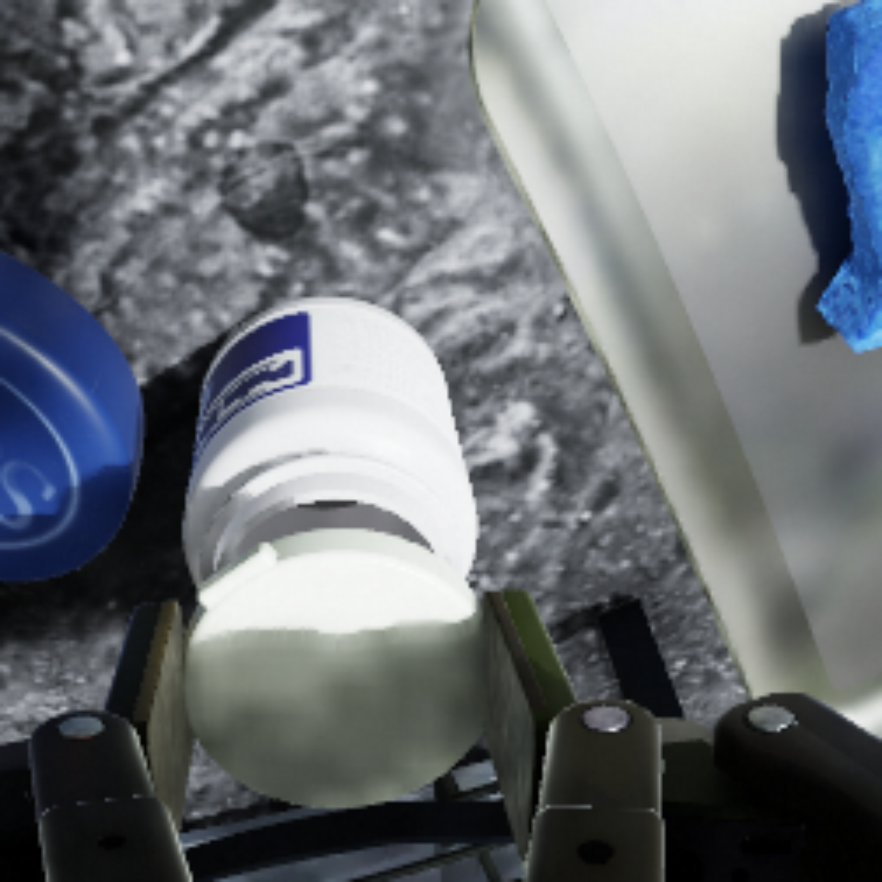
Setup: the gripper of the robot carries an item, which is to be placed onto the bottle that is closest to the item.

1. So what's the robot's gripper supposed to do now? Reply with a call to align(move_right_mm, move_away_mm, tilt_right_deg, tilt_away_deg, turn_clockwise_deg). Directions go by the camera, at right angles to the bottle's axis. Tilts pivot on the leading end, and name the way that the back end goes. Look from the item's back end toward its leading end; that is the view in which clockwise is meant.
align(-0.2, 1.6, 1, 4, 0)
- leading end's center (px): (338,660)
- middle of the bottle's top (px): (332,593)
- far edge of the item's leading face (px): (343,778)
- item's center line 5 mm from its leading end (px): (338,681)
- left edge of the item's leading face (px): (184,667)
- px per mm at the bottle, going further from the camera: 5.3
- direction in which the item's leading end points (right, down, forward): [0.07, -0.28, 0.96]
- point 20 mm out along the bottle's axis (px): (336,674)
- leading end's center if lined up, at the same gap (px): (336,669)
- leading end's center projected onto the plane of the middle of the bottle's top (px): (333,584)
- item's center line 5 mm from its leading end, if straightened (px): (339,683)
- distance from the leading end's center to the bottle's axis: 2 mm
